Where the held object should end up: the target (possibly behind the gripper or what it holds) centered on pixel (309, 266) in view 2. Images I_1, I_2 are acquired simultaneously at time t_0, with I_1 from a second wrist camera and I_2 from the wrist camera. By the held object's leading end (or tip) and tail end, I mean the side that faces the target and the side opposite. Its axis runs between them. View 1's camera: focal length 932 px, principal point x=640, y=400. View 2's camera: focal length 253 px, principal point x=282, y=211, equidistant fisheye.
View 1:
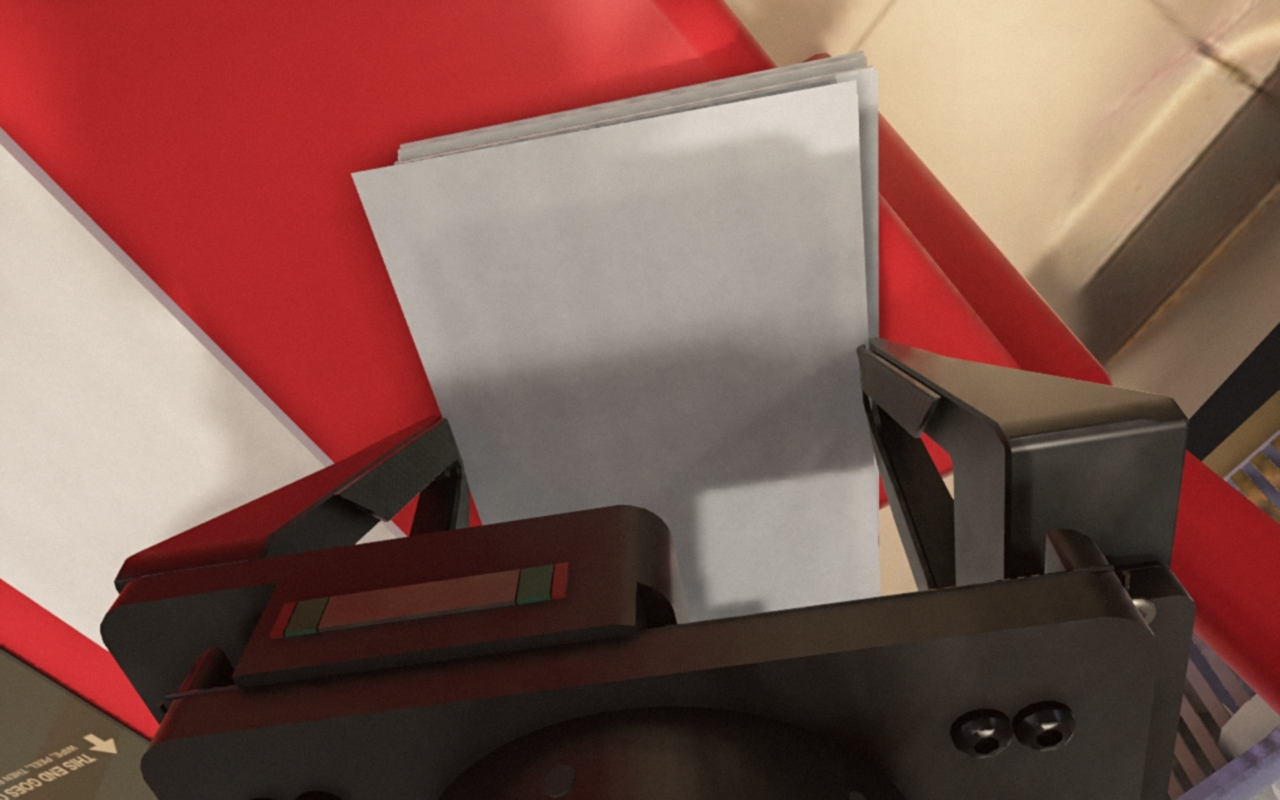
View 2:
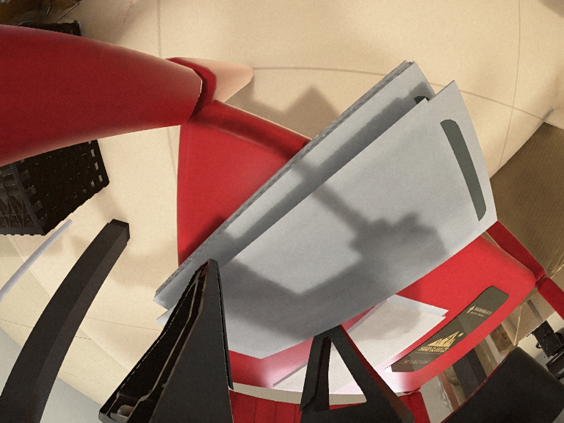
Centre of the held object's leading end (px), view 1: x=678, y=527
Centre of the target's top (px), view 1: x=697, y=490
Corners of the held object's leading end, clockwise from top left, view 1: x=360, y=176, x=857, y=92, x=878, y=747, x=574, y=781
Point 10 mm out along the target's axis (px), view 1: x=705, y=521
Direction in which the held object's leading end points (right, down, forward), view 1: [-0.01, -0.57, 0.82]
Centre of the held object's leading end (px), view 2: x=322, y=284
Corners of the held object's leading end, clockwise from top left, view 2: x=156, y=319, x=453, y=79, x=496, y=219, x=261, y=356
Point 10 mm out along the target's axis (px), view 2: x=312, y=282
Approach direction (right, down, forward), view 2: [-0.03, -0.52, 0.85]
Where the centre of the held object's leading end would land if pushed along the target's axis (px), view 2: x=319, y=271
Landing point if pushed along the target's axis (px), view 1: x=672, y=500
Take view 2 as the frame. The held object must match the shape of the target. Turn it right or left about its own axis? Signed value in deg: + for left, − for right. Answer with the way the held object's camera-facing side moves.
0
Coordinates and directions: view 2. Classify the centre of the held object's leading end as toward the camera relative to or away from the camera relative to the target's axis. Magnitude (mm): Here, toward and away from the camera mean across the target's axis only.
4.3 mm away
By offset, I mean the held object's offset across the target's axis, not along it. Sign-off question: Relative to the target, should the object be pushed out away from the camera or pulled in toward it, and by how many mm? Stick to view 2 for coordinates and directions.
In toward the camera, 4.3 mm
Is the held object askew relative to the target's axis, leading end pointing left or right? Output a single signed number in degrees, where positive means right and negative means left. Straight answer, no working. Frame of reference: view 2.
-1
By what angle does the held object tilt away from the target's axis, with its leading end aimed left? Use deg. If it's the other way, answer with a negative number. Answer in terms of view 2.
1
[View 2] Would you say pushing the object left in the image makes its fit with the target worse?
No
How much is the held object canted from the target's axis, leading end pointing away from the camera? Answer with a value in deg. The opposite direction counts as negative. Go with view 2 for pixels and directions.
-6
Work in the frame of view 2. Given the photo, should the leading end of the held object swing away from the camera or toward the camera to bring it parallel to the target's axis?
Away
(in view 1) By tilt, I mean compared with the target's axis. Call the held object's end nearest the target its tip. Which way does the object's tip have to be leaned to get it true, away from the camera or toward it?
Toward
